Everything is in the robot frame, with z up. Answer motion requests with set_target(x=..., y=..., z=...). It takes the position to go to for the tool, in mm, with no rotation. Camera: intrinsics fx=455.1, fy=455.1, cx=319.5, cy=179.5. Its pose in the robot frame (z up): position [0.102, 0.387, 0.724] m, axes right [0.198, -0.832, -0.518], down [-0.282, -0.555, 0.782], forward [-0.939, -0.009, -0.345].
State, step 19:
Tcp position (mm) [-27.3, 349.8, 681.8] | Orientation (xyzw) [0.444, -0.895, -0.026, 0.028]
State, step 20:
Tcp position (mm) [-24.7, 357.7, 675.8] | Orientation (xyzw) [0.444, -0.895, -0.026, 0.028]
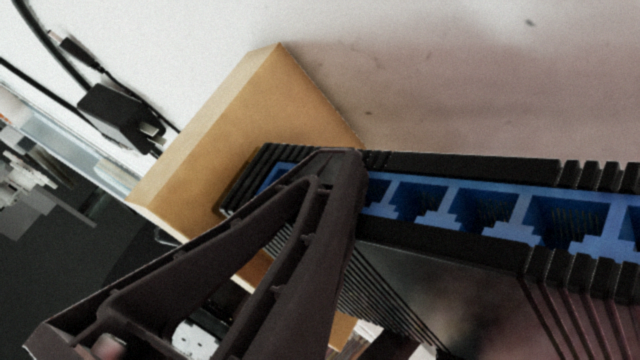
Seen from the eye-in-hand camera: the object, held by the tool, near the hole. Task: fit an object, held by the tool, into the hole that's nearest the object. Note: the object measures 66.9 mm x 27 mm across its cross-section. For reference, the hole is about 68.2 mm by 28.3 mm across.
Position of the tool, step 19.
[-27.3, 349.8, 681.8]

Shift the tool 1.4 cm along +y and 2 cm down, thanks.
set_target(x=-24.7, y=371.7, z=655.8)
